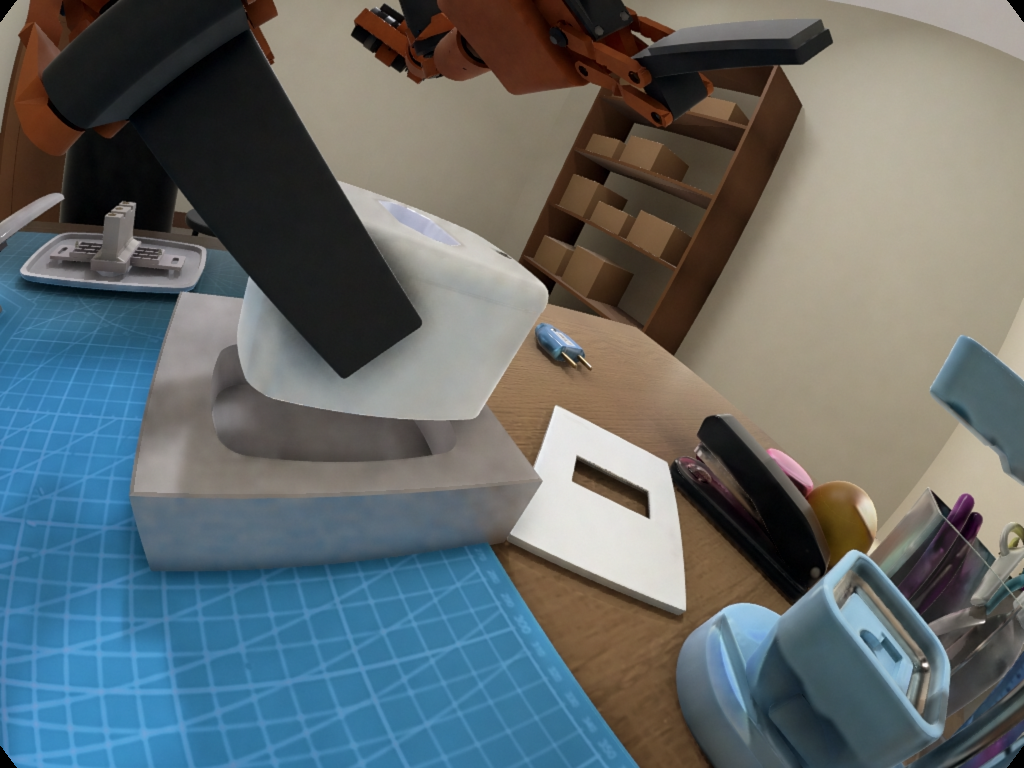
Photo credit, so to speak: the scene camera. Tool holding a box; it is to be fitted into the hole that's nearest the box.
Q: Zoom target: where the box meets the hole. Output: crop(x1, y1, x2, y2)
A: crop(70, 40, 620, 590)
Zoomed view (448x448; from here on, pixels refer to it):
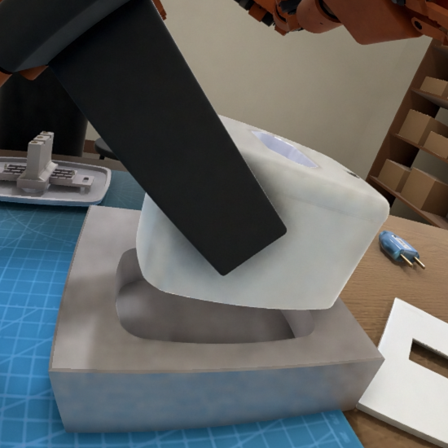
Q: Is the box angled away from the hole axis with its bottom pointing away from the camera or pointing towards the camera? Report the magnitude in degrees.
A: towards, 1.2°
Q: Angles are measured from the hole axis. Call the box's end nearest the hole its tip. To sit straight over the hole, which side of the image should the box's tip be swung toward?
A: Right
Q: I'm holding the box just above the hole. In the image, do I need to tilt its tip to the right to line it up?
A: Yes
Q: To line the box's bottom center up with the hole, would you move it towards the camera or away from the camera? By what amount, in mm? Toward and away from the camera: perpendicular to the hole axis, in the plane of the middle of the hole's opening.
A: towards, 2 mm
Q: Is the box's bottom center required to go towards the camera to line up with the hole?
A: yes
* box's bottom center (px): (234, 259)
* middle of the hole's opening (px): (213, 289)
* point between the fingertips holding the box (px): (235, 208)
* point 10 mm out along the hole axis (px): (218, 268)
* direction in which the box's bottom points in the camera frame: [-0.47, 0.80, 0.37]
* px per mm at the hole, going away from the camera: 1.4
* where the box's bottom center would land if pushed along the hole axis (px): (226, 290)
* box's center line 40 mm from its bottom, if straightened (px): (265, 163)
